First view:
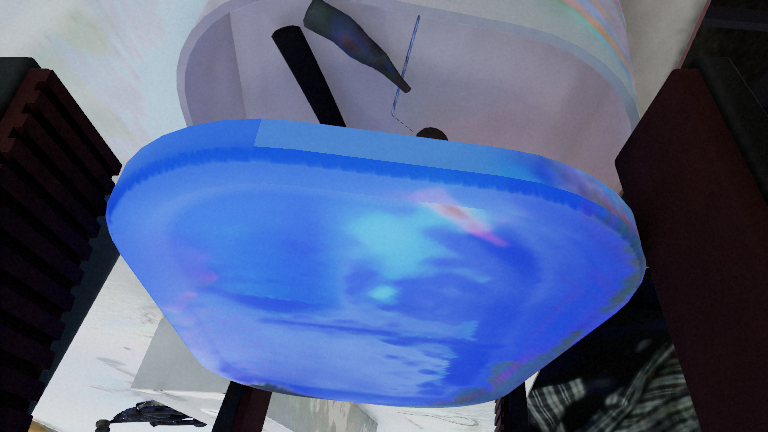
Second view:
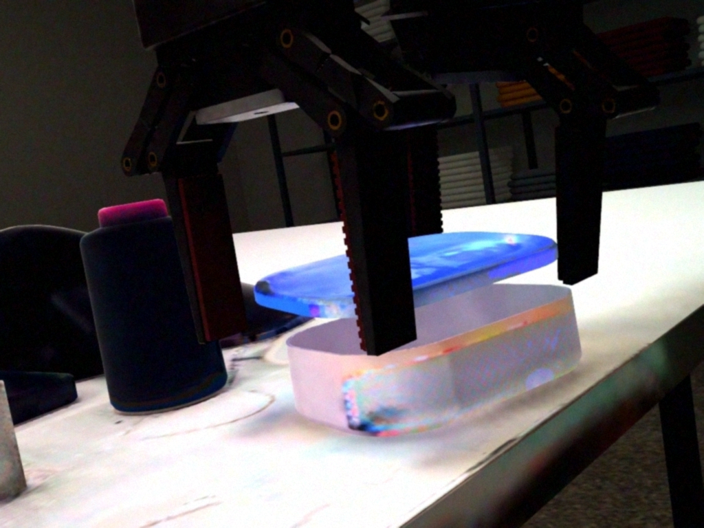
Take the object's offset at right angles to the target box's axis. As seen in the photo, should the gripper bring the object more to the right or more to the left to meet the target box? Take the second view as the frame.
It should bring it more to the right.
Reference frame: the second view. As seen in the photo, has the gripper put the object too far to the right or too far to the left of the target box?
It has put it too far to the left.
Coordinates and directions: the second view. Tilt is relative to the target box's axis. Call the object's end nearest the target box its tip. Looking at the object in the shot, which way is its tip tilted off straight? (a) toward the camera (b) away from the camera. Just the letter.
b
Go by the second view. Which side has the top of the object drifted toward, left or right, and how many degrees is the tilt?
Right, 2°
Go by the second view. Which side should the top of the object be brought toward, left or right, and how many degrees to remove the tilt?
Left, 2°
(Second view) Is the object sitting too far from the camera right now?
No
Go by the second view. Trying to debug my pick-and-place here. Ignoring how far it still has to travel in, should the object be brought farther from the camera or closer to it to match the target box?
Farther
